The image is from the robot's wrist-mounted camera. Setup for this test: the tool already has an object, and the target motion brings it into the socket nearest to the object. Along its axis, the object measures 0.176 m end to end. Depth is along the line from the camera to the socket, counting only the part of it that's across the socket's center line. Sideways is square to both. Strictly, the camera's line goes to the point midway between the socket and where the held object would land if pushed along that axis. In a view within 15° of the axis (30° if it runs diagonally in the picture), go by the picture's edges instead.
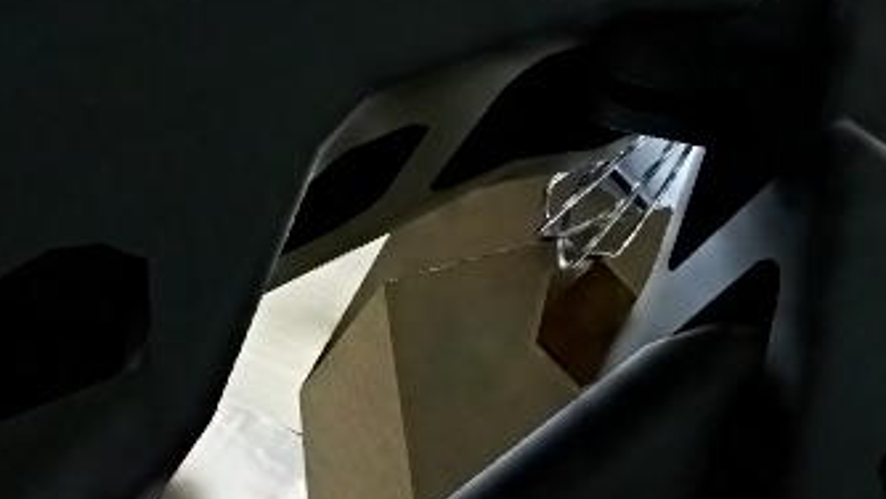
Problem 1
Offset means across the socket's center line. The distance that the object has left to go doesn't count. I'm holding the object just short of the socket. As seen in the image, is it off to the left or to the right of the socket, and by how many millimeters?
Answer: To the left, 14 mm
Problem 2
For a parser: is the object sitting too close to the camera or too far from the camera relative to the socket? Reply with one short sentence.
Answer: It is too far from the camera.
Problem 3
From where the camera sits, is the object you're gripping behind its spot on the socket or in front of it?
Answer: Behind
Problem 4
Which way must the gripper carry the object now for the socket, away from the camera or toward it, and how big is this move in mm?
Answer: Toward the camera, 1 mm.
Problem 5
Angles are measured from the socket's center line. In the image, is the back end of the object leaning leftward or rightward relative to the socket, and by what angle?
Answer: Rightward, 2°
